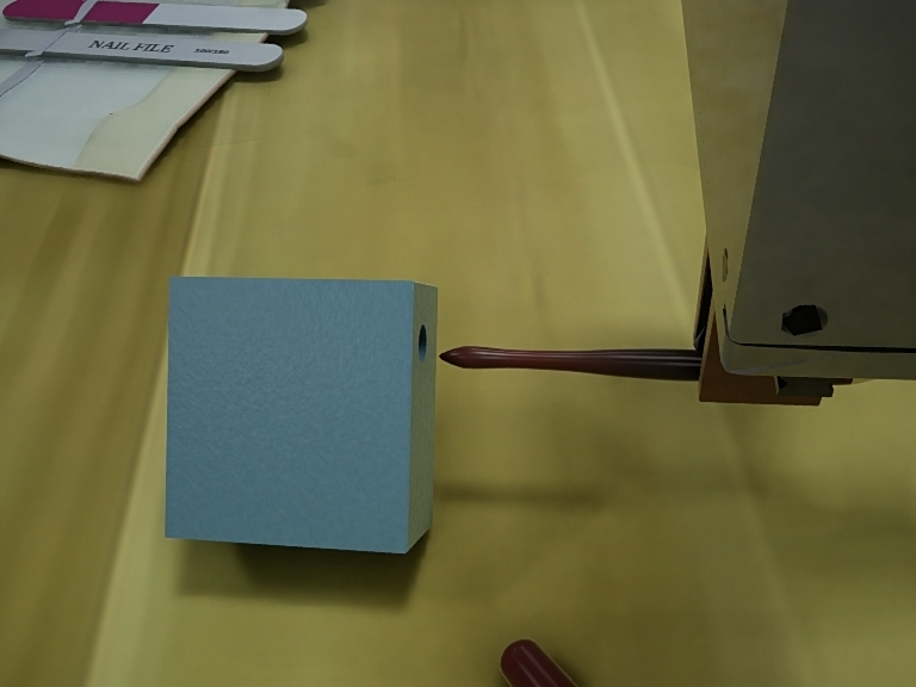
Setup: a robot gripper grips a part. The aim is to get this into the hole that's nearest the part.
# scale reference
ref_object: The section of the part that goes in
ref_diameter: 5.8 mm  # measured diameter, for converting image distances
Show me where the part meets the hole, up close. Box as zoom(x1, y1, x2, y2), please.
zoom(390, 240, 590, 440)
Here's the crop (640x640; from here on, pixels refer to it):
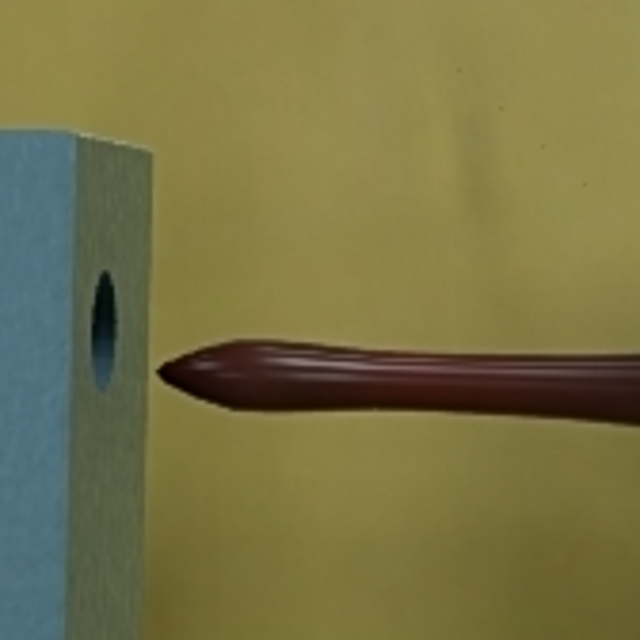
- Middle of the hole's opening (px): x=104, y=331
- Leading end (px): x=154, y=372
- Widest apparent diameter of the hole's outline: 123 px
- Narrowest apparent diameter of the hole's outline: 25 px
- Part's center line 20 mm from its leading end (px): x=411, y=381
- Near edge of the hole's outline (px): x=91, y=330
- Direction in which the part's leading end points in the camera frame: [-0.99, -0.03, 0.13]
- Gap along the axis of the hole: 0.43 cm
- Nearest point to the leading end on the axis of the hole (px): x=157, y=333
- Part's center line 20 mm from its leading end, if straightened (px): x=411, y=380
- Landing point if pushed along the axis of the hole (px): x=100, y=370
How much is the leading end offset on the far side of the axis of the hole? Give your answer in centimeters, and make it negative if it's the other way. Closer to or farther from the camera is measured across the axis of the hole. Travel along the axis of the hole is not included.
-0.09
